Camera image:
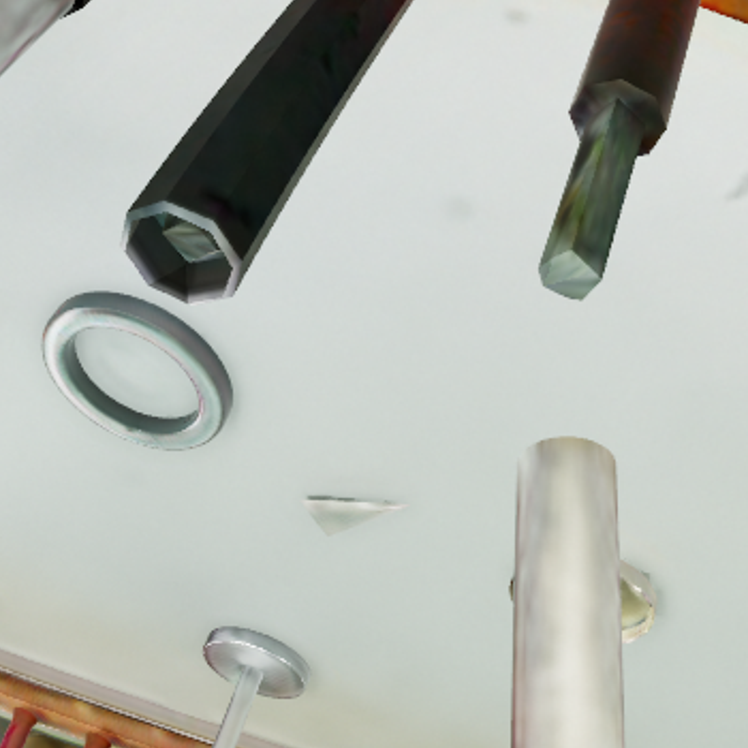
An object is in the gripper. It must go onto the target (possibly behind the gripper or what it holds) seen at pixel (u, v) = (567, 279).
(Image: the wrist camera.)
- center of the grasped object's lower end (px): [566, 466]
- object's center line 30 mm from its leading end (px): [567, 687]
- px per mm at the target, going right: 7.4
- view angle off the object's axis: 54°
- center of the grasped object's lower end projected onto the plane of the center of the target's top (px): [609, 319]
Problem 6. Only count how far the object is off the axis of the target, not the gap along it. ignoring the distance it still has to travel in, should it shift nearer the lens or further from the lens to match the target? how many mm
nearer the lens, 5.0 mm
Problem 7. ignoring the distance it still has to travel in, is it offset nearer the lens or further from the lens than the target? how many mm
further from the lens, 5.0 mm
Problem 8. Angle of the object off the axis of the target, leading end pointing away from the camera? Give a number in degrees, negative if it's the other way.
-1
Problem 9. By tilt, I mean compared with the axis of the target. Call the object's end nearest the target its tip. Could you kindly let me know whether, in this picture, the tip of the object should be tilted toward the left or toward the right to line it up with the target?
The tip should be tilted toward the right.
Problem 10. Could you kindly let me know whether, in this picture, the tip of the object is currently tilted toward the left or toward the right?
The tip is tilted toward the left.
